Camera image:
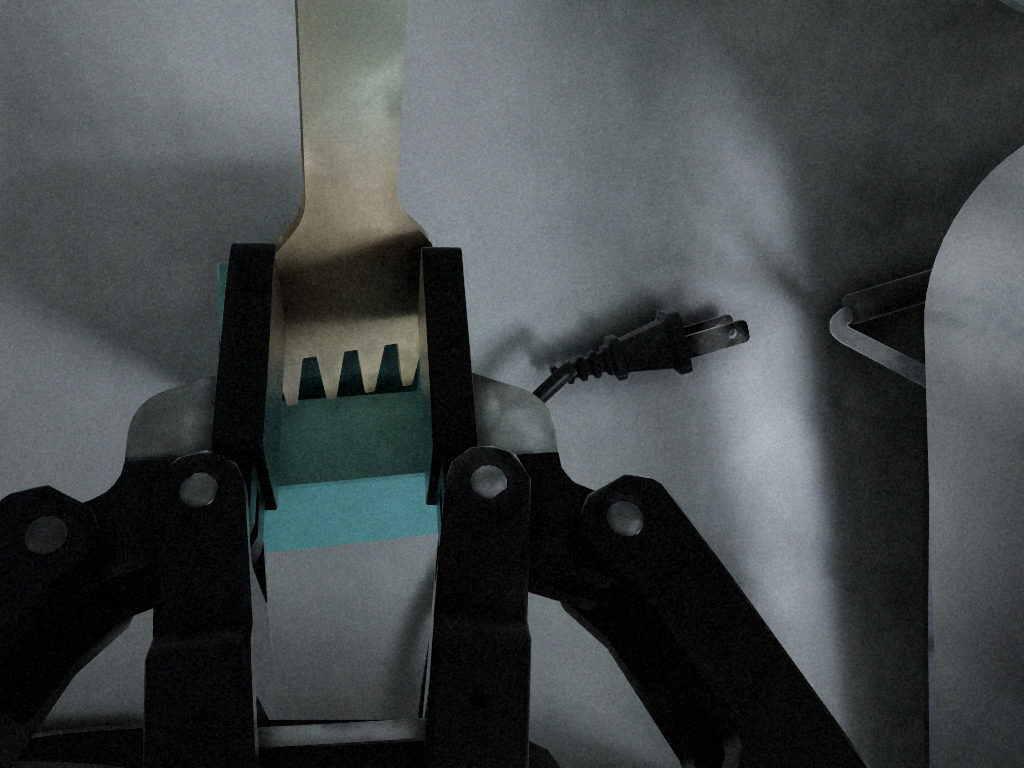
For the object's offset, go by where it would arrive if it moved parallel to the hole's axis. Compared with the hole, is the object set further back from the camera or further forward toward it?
Further forward

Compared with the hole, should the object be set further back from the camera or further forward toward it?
Further back

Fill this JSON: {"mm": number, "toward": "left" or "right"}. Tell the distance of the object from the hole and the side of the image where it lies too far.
{"mm": 2, "toward": "right"}

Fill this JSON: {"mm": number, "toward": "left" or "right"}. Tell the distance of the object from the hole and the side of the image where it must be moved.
{"mm": 2, "toward": "left"}

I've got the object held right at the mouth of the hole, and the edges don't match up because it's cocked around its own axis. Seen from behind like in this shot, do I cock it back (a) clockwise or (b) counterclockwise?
a

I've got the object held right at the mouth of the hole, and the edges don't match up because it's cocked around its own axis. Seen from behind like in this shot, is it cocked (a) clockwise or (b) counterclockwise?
b

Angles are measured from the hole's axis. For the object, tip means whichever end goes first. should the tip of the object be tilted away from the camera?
no

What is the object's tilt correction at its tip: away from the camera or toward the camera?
The tip needs 2° toward the camera.

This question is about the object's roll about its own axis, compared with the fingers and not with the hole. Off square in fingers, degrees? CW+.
-12°
